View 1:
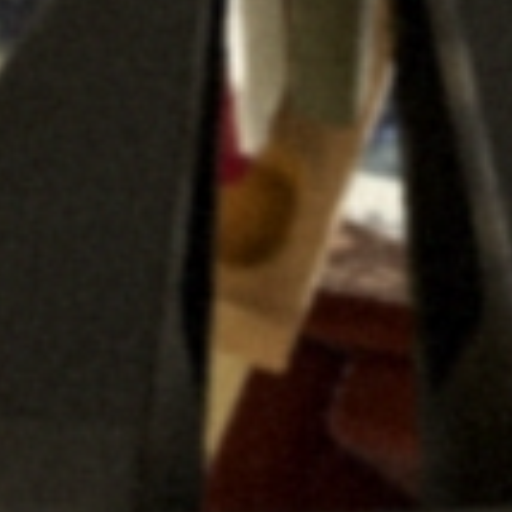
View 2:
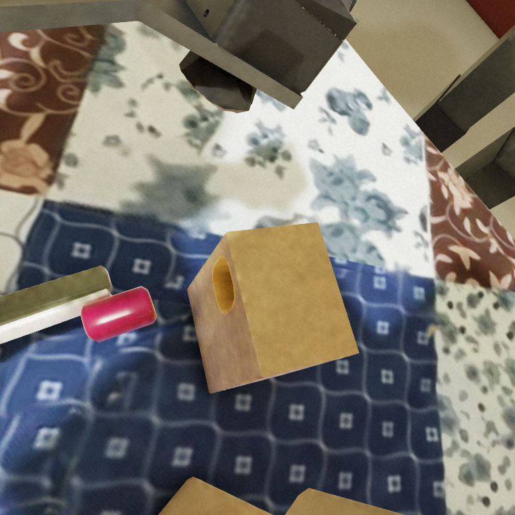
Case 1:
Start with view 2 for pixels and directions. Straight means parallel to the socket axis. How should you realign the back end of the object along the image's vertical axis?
Tilt it up
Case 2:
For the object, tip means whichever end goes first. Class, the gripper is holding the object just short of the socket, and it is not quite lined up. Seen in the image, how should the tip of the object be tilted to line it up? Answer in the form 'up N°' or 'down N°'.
down 9°
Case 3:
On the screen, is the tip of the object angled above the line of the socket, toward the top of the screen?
Yes
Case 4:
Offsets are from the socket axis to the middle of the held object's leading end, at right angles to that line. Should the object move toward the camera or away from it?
away
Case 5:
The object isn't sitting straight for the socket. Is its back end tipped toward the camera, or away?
Away
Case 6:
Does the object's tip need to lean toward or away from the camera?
It needs to lean away from the camera.
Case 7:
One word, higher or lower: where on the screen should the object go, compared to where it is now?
higher
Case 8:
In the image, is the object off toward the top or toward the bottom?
Bottom
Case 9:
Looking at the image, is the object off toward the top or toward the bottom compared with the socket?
It's off toward the bottom of the image.
